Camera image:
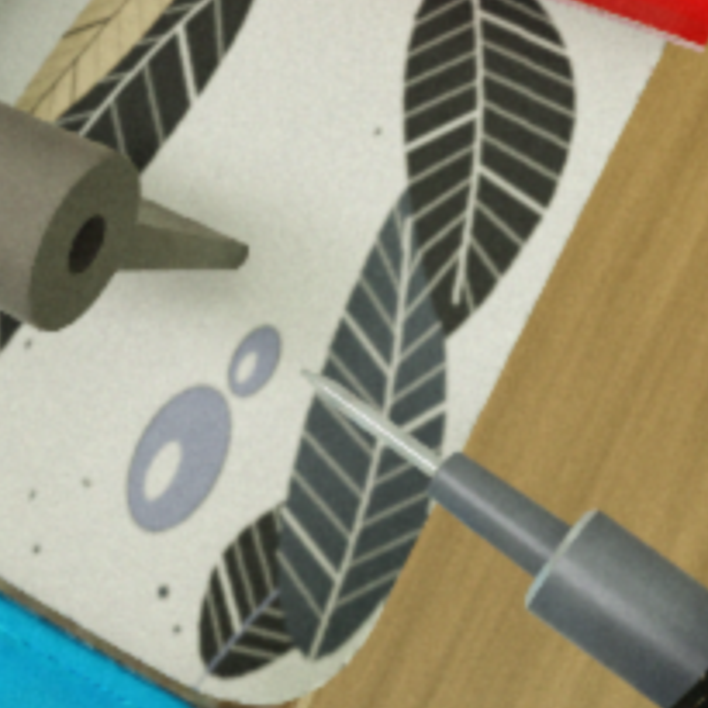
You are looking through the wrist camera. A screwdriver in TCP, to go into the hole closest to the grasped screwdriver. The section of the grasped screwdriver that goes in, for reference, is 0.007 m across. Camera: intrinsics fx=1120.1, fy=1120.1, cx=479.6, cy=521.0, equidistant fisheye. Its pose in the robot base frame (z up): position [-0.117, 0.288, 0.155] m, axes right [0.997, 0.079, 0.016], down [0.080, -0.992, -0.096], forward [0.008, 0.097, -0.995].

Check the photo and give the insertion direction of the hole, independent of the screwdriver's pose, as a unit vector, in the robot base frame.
[-0.93, 0.38, 0.00]
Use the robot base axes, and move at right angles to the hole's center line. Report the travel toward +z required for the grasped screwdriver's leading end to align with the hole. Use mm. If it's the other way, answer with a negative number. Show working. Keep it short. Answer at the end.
Move toward the bottom of the picture ≈ -2.2 mm, along [-0.37, -0.92, -0.15]
Move further from the camera ≈ -3.2 mm, along [0.06, 0.14, -0.99]
z: -2.2 × -0.15 + -3.2 × -0.99 = 3.5 mm
Answer: 3.5
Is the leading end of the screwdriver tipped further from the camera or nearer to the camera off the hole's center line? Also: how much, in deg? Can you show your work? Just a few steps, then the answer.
If it were straight, the screwdriver would be seen about 77° from end-on
It's seen about 70° from end-on
Its back end leans 77 - 70 = 7° nearer to the camera, so its leading end points further from the camera
Answer: further, 7°
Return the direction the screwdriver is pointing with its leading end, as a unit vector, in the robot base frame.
[-0.84, 0.53, -0.09]
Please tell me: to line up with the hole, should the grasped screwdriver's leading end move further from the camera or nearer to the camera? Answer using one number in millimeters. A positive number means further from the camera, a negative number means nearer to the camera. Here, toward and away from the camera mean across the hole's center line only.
-3.2
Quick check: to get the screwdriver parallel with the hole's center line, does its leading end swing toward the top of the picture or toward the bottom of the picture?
down
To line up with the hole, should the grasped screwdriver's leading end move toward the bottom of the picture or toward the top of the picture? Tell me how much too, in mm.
up, 2.2 mm
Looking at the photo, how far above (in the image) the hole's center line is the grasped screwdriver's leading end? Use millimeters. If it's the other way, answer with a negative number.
-2.2
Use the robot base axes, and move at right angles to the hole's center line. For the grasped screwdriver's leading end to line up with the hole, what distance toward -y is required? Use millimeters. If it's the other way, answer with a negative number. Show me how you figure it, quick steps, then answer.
Move toward the bottom of the picture ≈ -2.2 mm, along [-0.37, -0.92, -0.15]
Move further from the camera ≈ -3.2 mm, along [0.06, 0.14, -0.99]
y: -2.2 × -0.92 + -3.2 × 0.14 = 1.6 mm
Answer: -1.6
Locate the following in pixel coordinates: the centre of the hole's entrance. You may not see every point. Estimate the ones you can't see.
[87, 244]
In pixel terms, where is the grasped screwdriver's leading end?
[302, 370]
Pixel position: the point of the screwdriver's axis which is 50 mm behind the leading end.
[660, 630]
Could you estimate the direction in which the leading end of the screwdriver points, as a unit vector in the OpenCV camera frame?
[-0.80, -0.58, 0.13]
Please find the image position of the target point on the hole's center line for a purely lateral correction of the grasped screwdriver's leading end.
[305, 350]
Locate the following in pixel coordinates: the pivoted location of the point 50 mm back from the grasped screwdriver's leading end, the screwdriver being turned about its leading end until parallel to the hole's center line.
[693, 566]
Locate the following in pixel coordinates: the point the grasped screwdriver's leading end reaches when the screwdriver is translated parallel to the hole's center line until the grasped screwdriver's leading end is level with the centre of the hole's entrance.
[88, 266]
